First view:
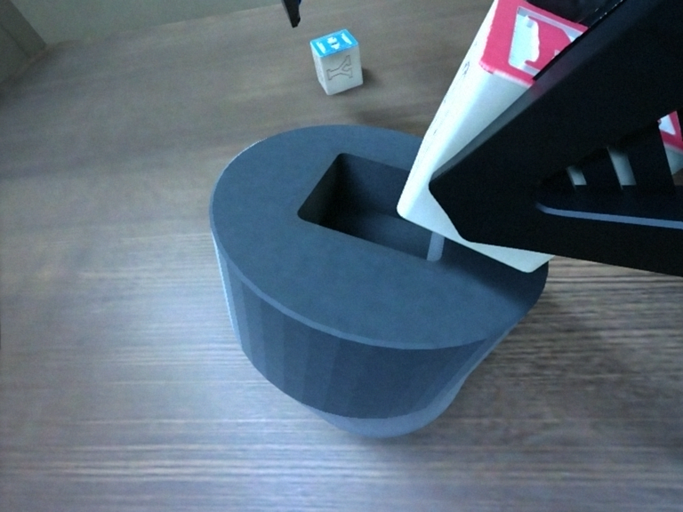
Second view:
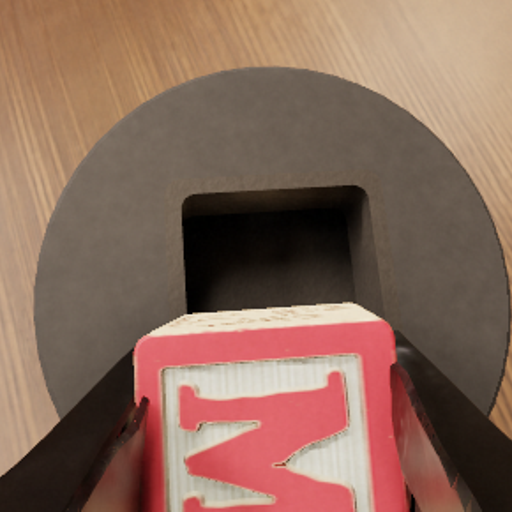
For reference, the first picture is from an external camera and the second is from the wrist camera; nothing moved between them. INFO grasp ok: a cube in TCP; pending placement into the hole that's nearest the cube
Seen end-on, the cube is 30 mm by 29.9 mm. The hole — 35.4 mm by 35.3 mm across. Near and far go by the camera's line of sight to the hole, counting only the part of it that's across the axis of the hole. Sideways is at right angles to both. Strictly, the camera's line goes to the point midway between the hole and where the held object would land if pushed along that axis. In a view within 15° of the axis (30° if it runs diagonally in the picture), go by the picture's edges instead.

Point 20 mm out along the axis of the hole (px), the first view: [401, 125]
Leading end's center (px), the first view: [472, 196]
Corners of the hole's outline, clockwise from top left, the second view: [180, 194], [366, 184], [393, 376], [191, 398]
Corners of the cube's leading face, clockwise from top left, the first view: [425, 133], [536, 182], [532, 277], [393, 215]
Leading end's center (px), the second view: [275, 406]
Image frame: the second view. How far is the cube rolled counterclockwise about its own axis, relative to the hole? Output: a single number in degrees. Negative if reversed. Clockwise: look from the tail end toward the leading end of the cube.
-1
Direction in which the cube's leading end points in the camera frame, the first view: [-0.21, 0.52, 0.83]
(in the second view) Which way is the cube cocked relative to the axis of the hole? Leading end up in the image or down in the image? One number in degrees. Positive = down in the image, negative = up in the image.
-9
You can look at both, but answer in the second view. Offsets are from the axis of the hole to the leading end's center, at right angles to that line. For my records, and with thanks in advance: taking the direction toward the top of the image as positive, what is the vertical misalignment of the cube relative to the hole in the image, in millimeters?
-20.3 mm
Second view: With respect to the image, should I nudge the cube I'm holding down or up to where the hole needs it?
up
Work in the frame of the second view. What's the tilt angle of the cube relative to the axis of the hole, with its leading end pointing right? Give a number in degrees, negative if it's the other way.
9
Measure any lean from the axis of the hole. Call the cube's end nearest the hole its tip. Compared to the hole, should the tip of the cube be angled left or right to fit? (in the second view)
Left.
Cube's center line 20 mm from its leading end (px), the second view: [273, 439]
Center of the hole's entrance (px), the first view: [382, 198]
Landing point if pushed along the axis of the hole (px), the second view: [266, 404]
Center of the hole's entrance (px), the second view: [284, 284]
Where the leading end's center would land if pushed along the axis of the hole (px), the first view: [454, 232]
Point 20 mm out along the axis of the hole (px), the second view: [304, 266]
